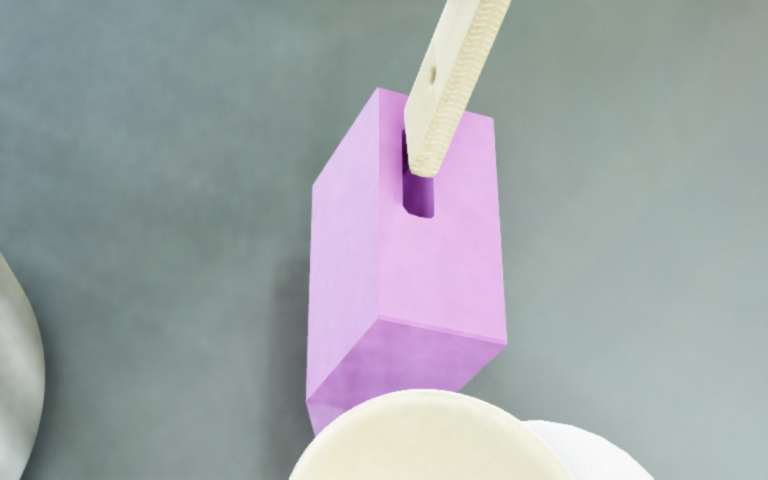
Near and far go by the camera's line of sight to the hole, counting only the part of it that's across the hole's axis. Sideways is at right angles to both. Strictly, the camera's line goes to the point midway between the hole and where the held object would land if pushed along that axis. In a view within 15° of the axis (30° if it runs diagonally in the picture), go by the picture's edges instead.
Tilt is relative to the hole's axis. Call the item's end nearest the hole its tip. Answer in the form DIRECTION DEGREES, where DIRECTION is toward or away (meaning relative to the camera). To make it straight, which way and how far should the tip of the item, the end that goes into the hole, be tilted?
away 7

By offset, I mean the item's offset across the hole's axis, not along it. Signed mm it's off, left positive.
3.6 mm

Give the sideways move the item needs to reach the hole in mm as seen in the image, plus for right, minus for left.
+3.6 mm

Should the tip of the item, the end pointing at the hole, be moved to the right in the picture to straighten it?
No

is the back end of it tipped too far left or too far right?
left
